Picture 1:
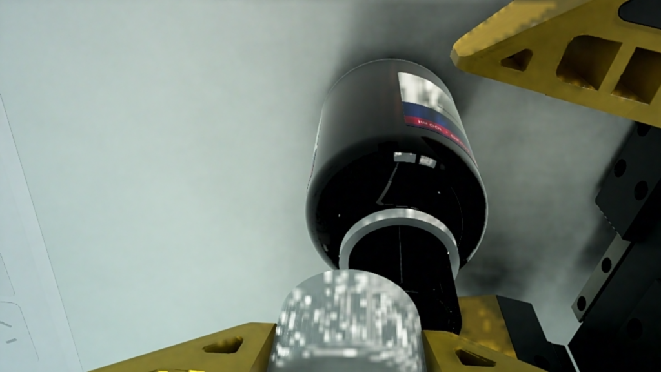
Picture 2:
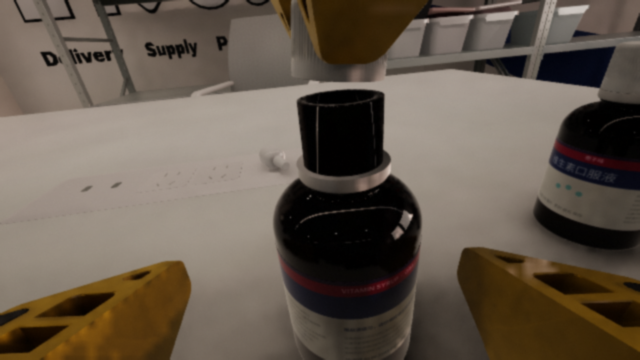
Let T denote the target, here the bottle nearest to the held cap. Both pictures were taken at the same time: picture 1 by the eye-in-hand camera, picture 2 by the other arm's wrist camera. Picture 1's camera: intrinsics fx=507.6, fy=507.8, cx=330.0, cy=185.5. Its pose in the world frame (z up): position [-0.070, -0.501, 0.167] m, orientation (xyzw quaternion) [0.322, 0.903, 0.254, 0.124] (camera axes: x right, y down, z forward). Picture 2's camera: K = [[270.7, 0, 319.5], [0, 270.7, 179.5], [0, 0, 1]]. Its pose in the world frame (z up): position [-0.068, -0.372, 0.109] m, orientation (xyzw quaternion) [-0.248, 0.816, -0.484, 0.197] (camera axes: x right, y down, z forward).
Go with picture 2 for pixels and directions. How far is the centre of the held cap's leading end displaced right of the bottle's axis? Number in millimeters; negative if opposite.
-0.3
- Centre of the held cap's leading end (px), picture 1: (348, 326)
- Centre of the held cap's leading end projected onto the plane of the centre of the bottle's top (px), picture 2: (338, 90)
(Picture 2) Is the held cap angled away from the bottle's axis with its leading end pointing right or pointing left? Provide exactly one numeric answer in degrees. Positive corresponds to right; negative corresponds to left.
-6
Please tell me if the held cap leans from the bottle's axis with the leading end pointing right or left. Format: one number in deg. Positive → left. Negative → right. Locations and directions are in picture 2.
6
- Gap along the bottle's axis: 3.6 mm
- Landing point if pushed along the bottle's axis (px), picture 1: (349, 312)
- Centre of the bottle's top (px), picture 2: (339, 96)
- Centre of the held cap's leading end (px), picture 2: (337, 77)
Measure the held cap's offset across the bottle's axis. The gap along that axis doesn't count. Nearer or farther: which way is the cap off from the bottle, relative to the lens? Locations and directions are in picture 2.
Farther
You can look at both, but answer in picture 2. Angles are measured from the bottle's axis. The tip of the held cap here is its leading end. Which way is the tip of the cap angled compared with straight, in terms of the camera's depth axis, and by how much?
Toward the camera, 2°
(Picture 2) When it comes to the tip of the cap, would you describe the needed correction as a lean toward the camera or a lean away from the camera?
Away
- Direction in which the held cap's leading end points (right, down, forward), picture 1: [0.06, -0.45, 0.89]
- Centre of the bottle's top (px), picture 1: (403, 325)
